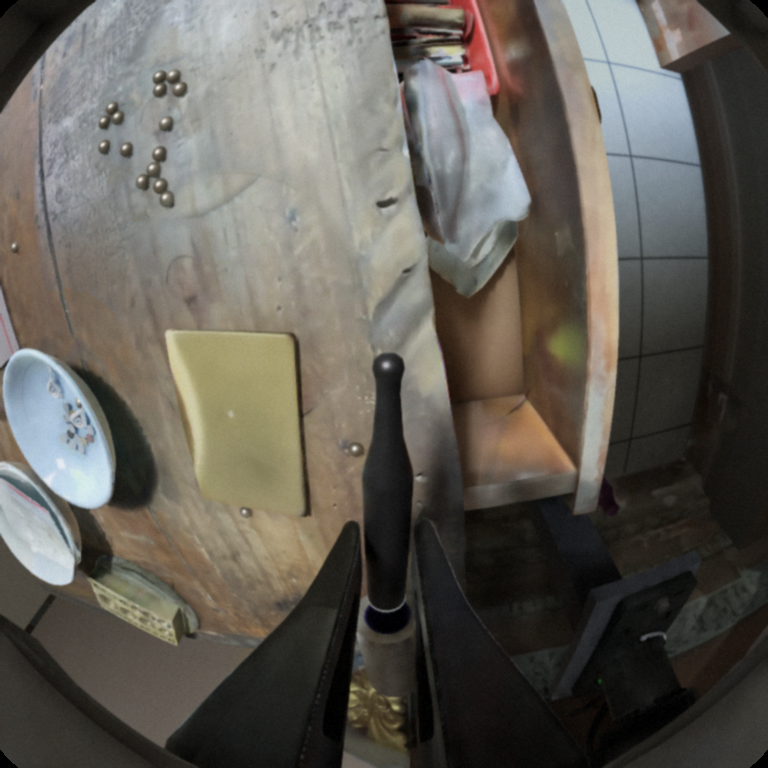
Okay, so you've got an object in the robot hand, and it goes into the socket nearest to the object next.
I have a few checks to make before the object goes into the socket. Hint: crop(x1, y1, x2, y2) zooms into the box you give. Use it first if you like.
crop(310, 480, 510, 680)
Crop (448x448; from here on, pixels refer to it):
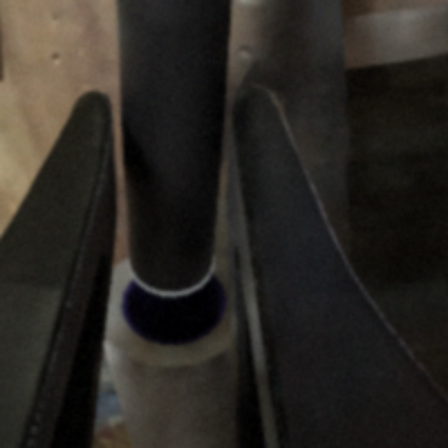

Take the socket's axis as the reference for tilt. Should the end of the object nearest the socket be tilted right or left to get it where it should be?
right

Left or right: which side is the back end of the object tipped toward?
Right

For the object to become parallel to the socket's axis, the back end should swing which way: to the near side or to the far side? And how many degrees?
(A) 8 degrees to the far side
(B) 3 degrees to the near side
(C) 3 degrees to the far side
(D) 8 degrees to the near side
C

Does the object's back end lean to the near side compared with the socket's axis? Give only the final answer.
yes

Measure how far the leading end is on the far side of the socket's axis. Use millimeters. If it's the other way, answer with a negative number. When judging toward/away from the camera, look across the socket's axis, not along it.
-0.6

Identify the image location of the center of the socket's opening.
x=173, y=302

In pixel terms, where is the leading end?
x=171, y=268

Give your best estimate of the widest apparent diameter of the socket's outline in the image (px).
95 px

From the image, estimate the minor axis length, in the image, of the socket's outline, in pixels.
75 px

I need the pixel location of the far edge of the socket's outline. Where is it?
x=169, y=265

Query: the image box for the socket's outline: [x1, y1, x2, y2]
[126, 265, 221, 341]

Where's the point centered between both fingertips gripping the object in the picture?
x=174, y=117

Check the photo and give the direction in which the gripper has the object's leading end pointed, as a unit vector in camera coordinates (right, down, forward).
[0.00, 0.91, 0.42]

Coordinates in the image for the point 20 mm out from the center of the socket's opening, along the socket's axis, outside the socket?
x=165, y=234

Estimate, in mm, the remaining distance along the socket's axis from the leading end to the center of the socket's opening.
11.3 mm

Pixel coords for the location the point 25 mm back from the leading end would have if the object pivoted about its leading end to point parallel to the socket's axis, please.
x=159, y=168

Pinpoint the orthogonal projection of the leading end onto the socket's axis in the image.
x=169, y=266
